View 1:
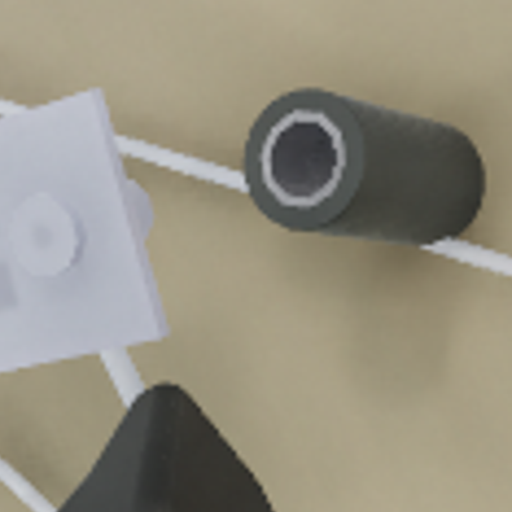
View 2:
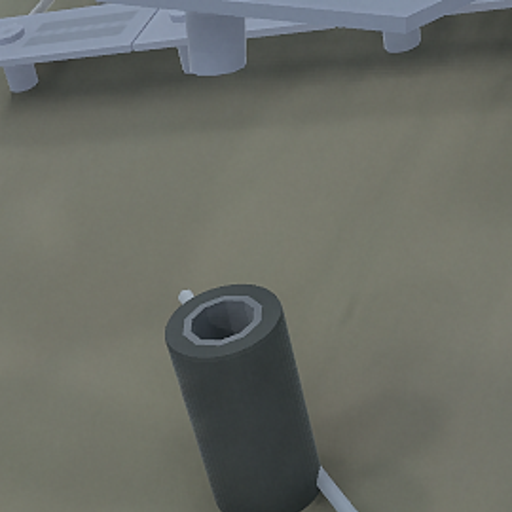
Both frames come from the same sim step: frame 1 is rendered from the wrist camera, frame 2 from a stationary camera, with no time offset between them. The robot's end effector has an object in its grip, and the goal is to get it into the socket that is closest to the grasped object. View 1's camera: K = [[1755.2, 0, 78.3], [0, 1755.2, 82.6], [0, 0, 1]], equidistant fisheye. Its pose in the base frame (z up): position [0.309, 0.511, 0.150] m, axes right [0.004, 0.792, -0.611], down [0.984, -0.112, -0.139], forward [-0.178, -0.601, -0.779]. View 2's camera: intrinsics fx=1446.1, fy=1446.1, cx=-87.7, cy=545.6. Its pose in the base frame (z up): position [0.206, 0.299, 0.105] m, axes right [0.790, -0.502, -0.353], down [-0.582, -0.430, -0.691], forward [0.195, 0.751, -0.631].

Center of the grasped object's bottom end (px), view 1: (123, 212)
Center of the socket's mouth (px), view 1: (302, 158)
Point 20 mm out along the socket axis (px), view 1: (190, 136)
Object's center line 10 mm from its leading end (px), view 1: (56, 232)
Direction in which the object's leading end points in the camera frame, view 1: [0.56, -0.10, 0.82]
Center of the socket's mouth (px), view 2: (222, 320)
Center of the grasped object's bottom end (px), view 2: (218, 66)
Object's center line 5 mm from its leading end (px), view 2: (215, 19)
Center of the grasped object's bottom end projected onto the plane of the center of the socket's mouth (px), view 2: (271, 286)
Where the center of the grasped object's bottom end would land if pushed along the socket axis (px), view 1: (300, 236)
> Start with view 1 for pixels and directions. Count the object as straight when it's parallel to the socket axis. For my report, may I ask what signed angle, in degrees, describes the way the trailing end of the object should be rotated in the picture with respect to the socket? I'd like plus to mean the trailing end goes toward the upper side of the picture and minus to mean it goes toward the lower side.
+13°
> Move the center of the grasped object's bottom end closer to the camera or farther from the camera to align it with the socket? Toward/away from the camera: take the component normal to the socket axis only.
Farther
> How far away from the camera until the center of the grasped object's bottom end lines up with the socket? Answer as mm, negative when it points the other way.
+1.3
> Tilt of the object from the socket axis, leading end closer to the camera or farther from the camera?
Farther
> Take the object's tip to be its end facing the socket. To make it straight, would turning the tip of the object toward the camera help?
Yes
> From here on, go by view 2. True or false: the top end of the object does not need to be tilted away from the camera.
True
